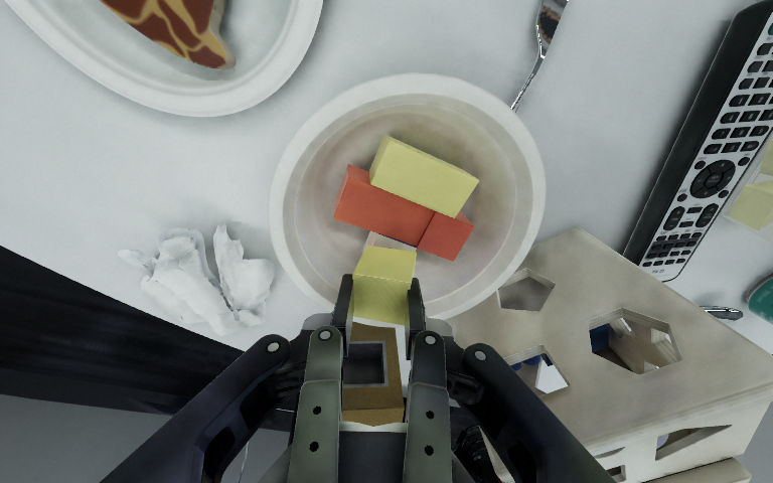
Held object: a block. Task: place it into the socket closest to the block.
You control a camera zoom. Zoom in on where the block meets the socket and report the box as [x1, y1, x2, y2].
[290, 240, 490, 440]
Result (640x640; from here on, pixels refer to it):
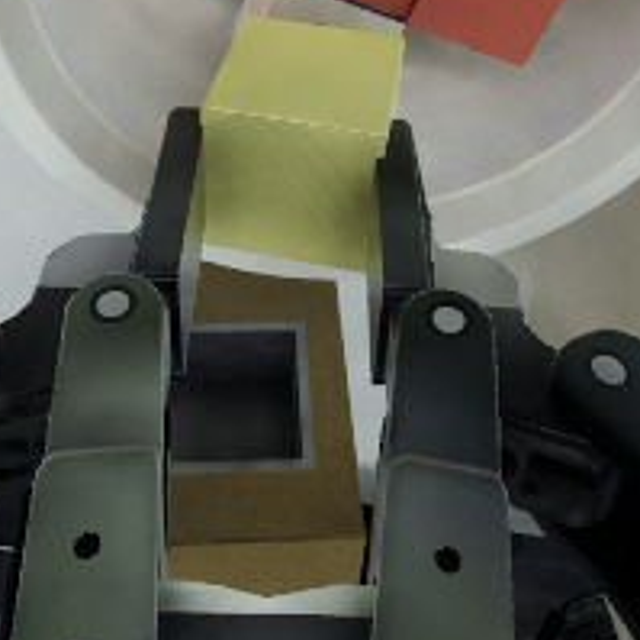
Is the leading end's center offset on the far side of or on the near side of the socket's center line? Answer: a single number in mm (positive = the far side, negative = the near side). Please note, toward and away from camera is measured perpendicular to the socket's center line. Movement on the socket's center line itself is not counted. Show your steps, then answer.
Leading end at x=301, y=201, socket at x=226, y=391
Gap along the axis ≈ 56.6 mm
Pushed straight in, it lands at x=289, y=394
Its miss has a component of 1.3 px to the near side
Scale that way ≈ 4.06 px/mm
Offset = 1.3 / 4.06 = 0.3 mm
So: -0.3
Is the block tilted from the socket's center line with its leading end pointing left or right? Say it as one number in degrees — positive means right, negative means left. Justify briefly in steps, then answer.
Leading end at x=301, y=201
20 mm back along its center line: x=306, y=116
If it were straight, that would be at x=306, y=116
The difference has a component of 0.2 px left
At about 5.66 px/mm, that's 0.2 / 5.66 = 0.0 mm
Its tail end leans asin(0.0 / 20) = 0° that way
So: 0
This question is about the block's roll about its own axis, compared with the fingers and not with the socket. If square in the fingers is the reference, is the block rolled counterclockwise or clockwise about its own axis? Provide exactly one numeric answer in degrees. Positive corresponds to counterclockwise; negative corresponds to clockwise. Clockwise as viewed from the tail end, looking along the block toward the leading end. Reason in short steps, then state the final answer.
Across its leading end, its midline runs from x=224, y=188 to x=380, y=215
Square in the fingers, that would run from x=221, y=197 to x=381, y=205
So it's rolled about 10° clockwise
So: -10
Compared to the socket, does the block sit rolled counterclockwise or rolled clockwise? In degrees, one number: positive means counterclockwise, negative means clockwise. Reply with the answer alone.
-15
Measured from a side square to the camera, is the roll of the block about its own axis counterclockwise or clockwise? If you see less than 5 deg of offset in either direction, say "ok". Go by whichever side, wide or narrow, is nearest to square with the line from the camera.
clockwise
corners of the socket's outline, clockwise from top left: x=159, y=332, x=295, y=330, x=303, y=459, x=146, y=464
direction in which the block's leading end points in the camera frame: [-0.05, 0.87, 0.50]
